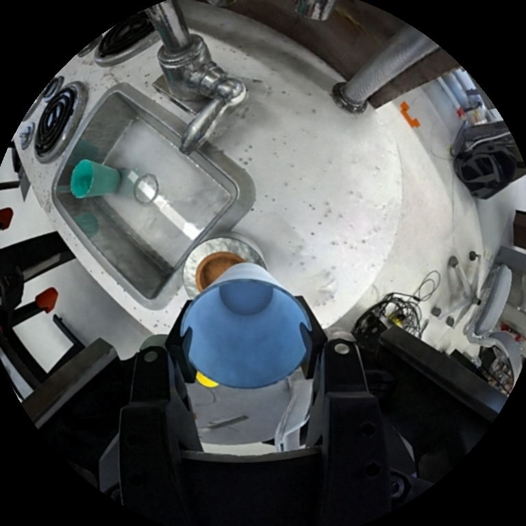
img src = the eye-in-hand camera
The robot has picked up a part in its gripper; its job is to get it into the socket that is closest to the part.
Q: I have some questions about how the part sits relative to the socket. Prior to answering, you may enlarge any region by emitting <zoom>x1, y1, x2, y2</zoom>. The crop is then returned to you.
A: <zoom>140, 210, 350, 420</zoom>
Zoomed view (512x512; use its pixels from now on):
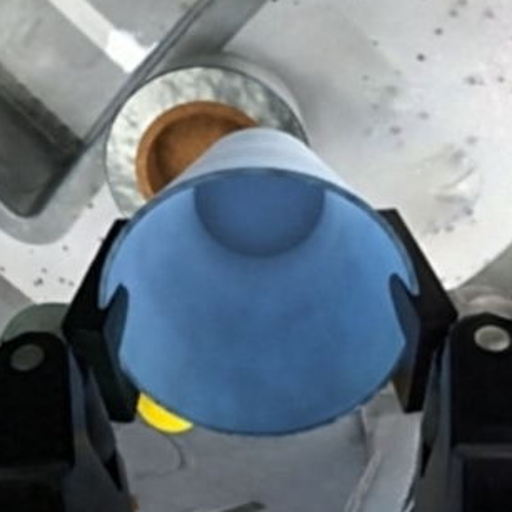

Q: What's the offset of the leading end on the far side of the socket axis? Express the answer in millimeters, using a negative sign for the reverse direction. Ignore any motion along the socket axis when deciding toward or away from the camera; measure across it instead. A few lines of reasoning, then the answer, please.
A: Leading end at (259, 194), socket at (205, 172)
Gap along the axis ≈ 25.2 mm
Pushed straight in, it lands at (260, 162)
Its miss has a component of 19.3 px toward the camera
Scale that way ≈ 2.83 px/mm
Offset = 19.3 / 2.83 = 6.8 mm
So: -6.8

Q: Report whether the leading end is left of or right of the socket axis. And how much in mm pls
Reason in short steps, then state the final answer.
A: Leading end at (259, 194), socket at (205, 172)
Gap along the axis ≈ 25.2 mm
Pushed straight in, it lands at (260, 162)
Its miss has a component of 52.3 px right
Scale that way ≈ 3.03 px/mm
Offset = 52.3 / 3.03 = 17.3 mm
So: Right, 17.3 mm

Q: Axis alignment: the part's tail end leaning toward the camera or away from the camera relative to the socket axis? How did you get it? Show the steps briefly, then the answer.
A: Leading end at (259, 194)
50 mm back along its center line: (259, 276)
If it were straight, that would be at (257, 307)
The difference has a component of 29.1 px toward the camera
At about 4.42 px/mm, that's 29.1 / 4.42 = 6.6 mm
Its tail end leans asin(6.6 / 50) = 8° that way, so its leading end points away from the camera
So: Toward

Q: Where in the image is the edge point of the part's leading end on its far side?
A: (247, 255)

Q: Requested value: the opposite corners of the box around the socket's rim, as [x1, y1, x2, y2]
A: [146, 112, 266, 226]

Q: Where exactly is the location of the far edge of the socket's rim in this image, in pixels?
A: (197, 225)

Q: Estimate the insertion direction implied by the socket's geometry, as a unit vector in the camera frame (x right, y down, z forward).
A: [-0.07, -0.29, 0.96]

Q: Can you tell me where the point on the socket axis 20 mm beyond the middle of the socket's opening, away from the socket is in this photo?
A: (197, 197)

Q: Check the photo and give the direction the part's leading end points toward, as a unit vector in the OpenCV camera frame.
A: [-0.08, -0.16, 0.98]

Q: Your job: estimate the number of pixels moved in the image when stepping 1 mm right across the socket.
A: 3.0
